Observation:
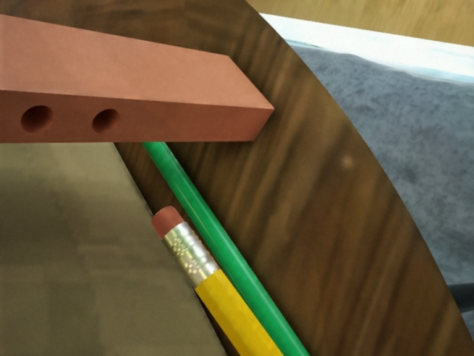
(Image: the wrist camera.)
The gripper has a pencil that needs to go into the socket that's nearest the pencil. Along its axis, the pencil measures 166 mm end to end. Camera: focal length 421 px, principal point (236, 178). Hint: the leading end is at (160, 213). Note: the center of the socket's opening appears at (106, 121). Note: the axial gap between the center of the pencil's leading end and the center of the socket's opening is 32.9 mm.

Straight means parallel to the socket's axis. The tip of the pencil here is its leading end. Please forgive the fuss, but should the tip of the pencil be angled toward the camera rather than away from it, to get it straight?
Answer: No
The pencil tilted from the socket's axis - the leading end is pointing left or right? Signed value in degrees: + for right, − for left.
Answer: -5
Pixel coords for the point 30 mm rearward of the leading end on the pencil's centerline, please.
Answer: (239, 323)
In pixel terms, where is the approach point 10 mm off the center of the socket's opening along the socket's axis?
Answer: (120, 146)
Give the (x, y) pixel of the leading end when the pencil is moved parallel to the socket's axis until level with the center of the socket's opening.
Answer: (107, 120)
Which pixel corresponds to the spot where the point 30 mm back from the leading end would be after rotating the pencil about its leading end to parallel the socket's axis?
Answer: (227, 328)
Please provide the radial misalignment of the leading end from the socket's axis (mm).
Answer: 0.4 mm
